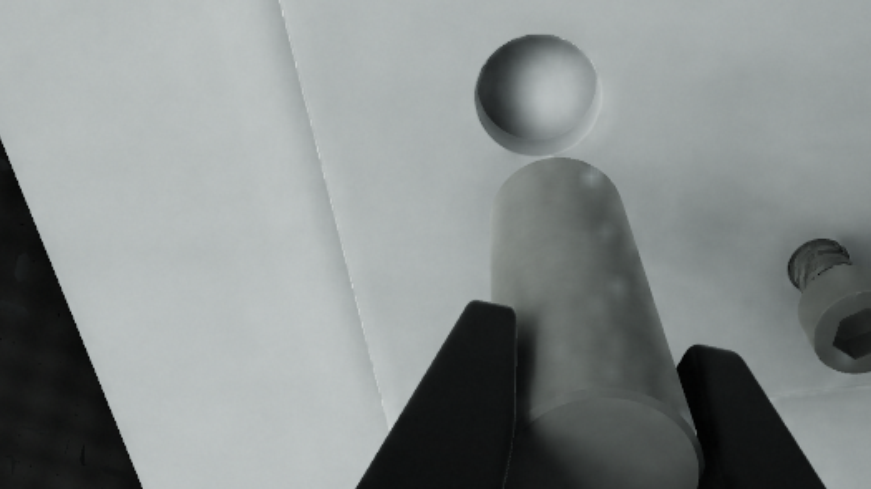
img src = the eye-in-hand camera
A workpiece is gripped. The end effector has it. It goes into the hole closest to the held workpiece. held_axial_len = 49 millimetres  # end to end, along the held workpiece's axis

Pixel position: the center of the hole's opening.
[538, 97]
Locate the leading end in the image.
[556, 219]
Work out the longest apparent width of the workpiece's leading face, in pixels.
135 px
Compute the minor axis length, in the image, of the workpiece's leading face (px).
122 px
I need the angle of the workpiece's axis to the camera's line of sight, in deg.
24.1 degrees
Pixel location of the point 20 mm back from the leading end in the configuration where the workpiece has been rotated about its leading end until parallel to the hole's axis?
[566, 298]
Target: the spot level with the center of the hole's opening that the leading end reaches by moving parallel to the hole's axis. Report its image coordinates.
[548, 151]
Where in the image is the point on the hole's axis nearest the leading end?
[544, 157]
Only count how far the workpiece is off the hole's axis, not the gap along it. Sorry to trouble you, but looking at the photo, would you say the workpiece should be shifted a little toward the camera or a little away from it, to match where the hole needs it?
toward
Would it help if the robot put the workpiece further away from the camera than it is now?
No
